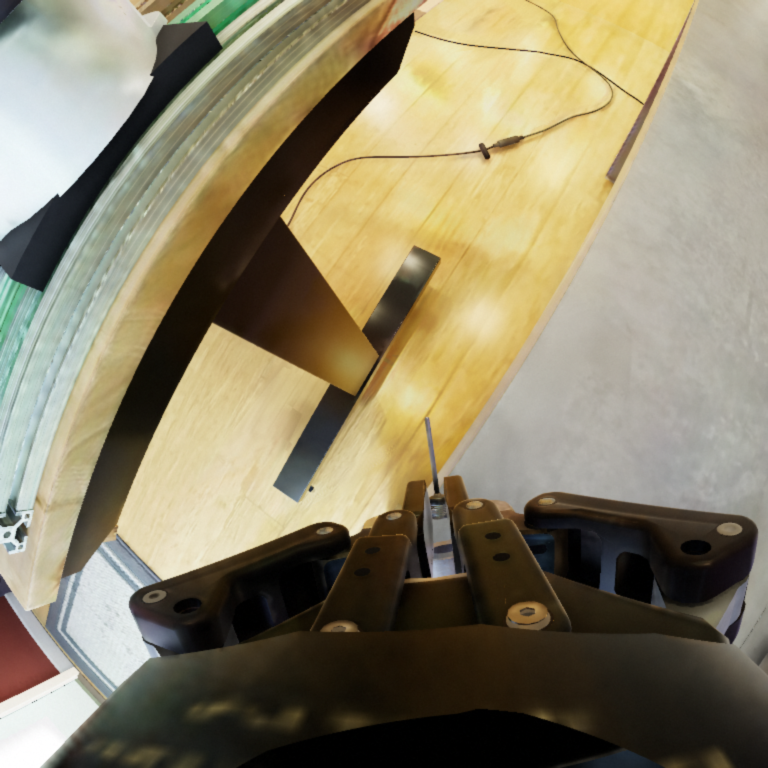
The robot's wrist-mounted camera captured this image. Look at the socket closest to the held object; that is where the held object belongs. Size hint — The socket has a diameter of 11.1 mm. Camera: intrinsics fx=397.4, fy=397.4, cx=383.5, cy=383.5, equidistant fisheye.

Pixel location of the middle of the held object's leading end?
[440, 517]
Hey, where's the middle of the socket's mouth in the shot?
[444, 548]
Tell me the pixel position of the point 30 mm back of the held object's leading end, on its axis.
[429, 439]
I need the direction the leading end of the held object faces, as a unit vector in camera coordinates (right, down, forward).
[0.14, 0.98, -0.11]
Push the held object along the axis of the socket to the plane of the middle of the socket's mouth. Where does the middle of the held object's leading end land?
[444, 544]
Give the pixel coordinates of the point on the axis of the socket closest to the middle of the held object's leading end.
[440, 520]
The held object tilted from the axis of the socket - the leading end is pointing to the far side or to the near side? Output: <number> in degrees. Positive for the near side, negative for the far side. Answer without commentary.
-2.5
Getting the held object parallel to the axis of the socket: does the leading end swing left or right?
Right
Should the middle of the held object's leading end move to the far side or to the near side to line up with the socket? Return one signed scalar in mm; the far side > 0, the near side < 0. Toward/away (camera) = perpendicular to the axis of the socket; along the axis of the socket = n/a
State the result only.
-5.4
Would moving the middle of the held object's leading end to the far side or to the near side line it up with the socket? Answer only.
Near side
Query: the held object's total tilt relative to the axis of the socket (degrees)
3.0 degrees
